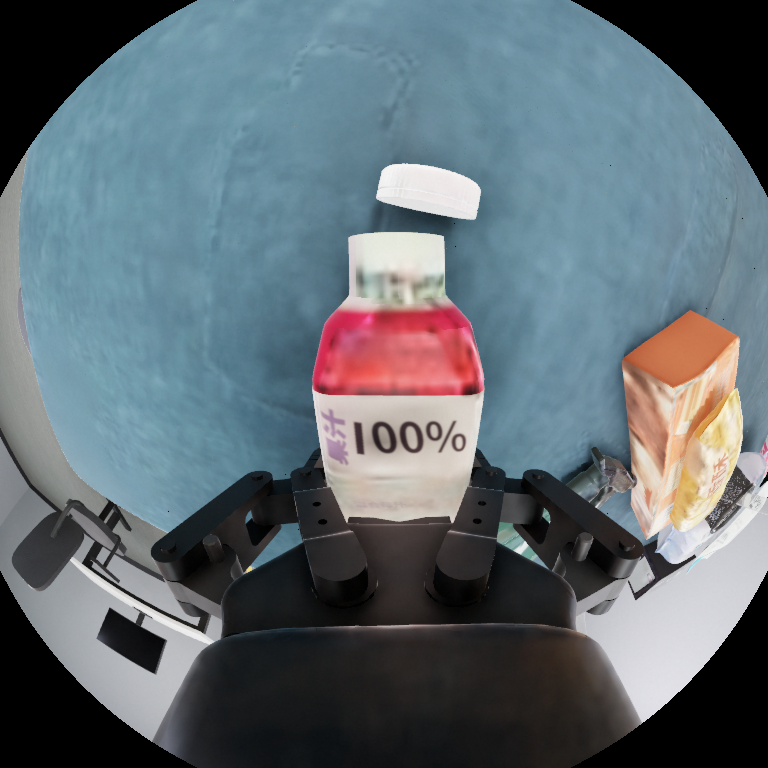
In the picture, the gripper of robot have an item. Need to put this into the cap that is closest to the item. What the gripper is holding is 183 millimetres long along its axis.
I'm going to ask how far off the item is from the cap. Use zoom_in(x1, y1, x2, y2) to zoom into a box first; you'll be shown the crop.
zoom_in(140, 50, 590, 500)
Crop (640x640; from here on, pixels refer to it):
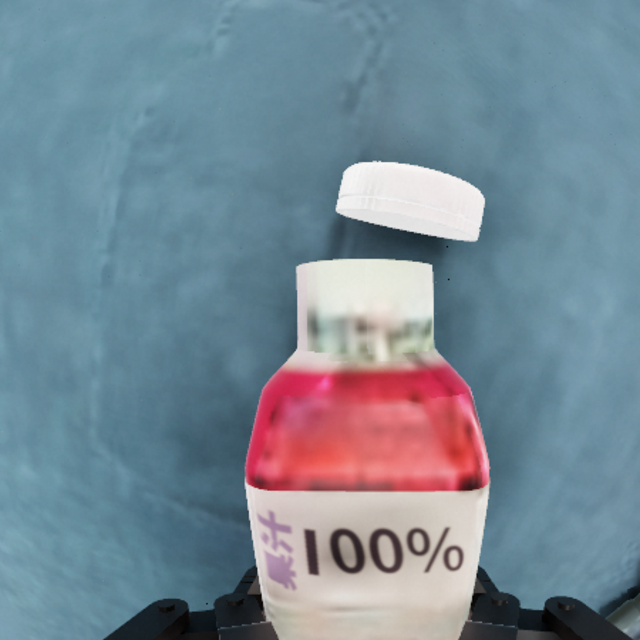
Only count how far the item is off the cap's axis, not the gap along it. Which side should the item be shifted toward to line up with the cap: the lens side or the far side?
the far side
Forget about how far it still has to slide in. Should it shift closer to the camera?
No
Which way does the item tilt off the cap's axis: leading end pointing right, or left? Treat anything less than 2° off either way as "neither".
left
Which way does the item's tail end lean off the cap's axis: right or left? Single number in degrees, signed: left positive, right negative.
-12
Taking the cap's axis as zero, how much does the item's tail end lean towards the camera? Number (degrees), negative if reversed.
+4
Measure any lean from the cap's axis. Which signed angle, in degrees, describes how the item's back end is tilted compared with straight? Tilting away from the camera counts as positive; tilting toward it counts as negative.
-4°
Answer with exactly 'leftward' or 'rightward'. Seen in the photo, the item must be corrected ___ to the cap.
rightward
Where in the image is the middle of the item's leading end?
(364,264)
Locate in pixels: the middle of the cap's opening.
(407,223)
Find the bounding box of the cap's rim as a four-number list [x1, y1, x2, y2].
[344, 209, 469, 239]
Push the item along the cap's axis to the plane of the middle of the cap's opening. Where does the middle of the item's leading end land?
(375,211)
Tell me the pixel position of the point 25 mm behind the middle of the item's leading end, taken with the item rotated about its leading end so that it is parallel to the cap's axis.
(346,358)
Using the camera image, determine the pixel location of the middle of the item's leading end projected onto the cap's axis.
(397,270)
